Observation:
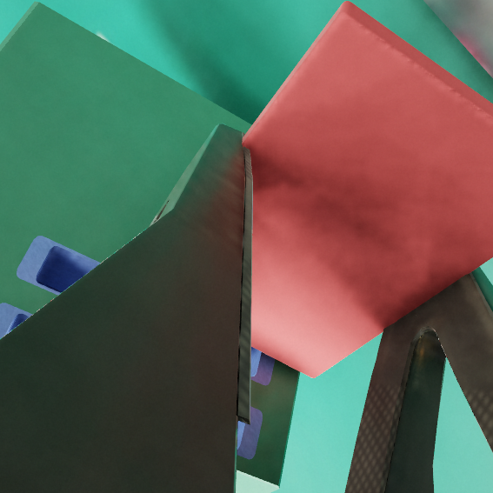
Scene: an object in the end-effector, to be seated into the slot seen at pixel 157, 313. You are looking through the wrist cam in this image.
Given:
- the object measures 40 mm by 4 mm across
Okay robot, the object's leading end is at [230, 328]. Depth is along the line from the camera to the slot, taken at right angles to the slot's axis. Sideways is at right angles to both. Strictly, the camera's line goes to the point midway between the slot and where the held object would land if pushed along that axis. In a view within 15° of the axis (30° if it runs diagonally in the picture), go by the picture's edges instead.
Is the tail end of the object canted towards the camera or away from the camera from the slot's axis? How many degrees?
Away, 1 degree

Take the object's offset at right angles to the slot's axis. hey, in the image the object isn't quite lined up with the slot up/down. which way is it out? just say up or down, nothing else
down

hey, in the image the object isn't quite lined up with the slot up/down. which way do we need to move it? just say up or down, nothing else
up

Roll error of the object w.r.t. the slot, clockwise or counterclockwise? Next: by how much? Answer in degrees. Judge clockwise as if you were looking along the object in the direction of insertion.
Clockwise, 4 degrees

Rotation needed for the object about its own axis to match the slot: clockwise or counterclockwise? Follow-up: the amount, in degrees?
Counterclockwise, 4 degrees

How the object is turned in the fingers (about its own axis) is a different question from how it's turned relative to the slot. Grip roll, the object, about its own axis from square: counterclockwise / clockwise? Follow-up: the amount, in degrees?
Clockwise, 5 degrees

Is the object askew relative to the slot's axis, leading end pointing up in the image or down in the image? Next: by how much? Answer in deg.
Down, 1 degree

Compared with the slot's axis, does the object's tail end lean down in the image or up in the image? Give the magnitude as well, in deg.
Up, 1 degree

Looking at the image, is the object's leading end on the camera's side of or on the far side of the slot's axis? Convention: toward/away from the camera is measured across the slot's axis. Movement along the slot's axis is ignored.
Far side
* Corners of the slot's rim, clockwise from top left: [52, 243], [263, 341], [255, 378], [33, 280]
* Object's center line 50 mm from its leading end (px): [386, 182]
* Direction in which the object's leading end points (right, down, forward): [-0.51, 0.50, 0.70]
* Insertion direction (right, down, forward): [-0.52, 0.49, 0.70]
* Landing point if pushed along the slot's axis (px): [227, 331]
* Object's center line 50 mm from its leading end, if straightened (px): [388, 187]
